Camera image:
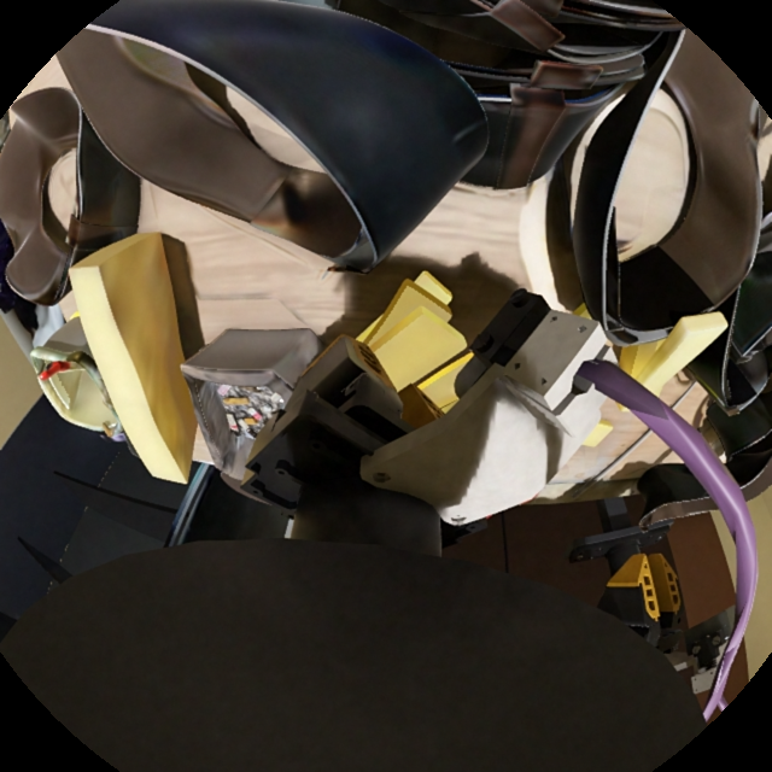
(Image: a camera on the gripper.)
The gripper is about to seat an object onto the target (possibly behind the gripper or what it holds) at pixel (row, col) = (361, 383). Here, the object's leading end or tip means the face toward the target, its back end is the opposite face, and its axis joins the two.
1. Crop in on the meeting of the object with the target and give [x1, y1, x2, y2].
[280, 180, 530, 430]
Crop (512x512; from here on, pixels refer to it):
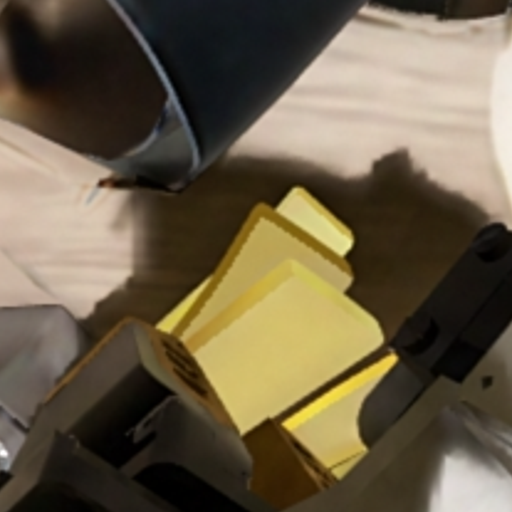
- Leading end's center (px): (211, 381)
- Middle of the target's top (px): (212, 371)
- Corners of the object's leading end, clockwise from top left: (76, 432), (298, 245), (375, 322), (148, 482)
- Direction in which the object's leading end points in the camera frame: [0.11, -0.67, 0.74]
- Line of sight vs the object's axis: 39°
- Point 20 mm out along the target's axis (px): (204, 416)
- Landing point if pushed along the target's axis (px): (212, 379)
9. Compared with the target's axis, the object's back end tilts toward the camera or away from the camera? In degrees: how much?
1° away
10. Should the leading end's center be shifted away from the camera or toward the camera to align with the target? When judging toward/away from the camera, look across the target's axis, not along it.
Toward
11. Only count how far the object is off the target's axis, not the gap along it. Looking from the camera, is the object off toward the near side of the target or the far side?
Far side
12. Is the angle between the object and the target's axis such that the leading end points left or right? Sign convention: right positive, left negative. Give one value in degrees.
0
